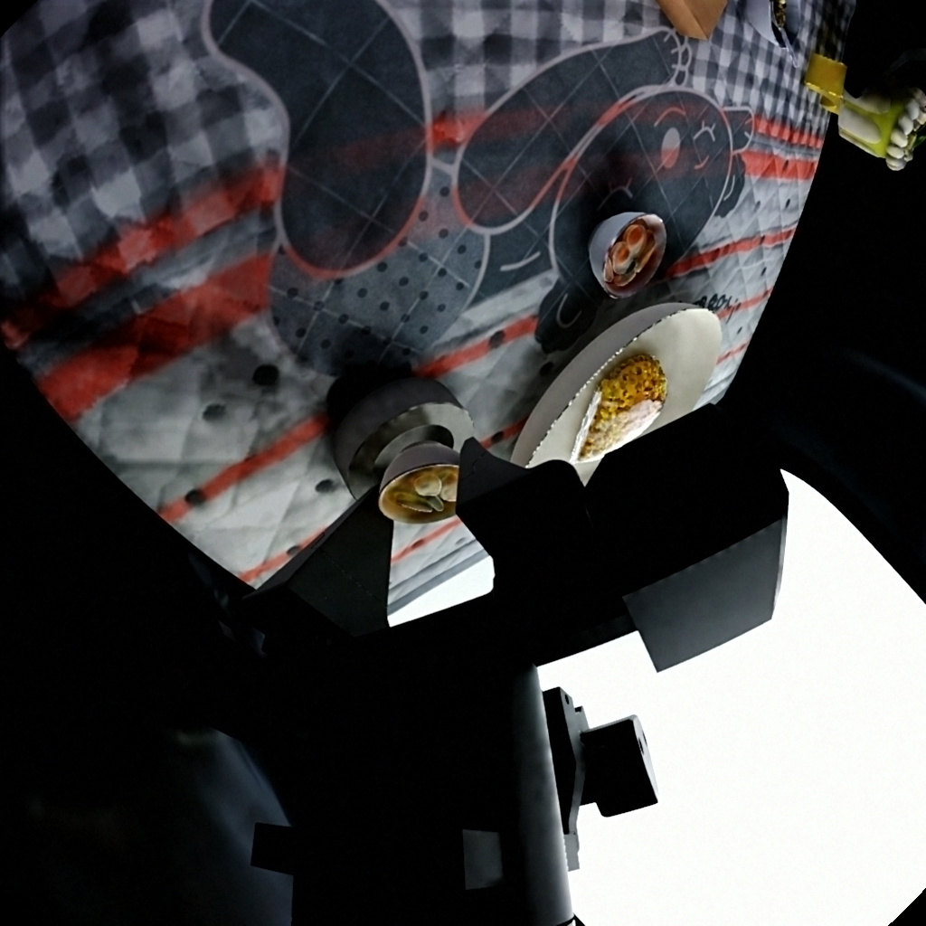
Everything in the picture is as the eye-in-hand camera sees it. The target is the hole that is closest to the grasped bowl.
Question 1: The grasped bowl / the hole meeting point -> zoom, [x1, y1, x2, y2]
[340, 380, 510, 550]
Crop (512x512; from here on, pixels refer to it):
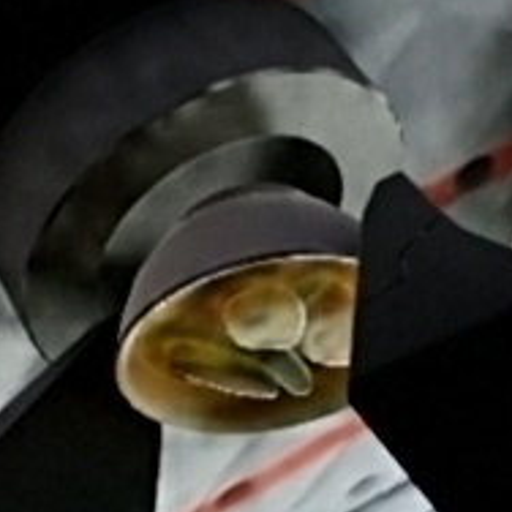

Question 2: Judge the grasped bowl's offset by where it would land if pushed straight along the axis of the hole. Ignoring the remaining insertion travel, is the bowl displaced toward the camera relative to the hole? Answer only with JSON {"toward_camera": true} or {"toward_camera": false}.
{"toward_camera": true}

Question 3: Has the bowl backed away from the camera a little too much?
No

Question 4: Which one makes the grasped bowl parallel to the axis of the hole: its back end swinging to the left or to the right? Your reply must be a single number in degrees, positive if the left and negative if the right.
-18

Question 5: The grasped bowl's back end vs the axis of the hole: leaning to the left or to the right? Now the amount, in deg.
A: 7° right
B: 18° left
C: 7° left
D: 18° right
B
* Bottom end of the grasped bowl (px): (248, 232)
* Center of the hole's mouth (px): (223, 242)
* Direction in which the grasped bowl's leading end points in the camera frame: [-0.22, -0.79, 0.58]
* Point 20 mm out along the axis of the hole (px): (291, 342)
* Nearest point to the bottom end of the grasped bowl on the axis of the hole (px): (238, 264)
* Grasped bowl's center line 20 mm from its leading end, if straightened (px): (320, 335)
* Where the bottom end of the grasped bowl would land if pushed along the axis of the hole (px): (233, 210)
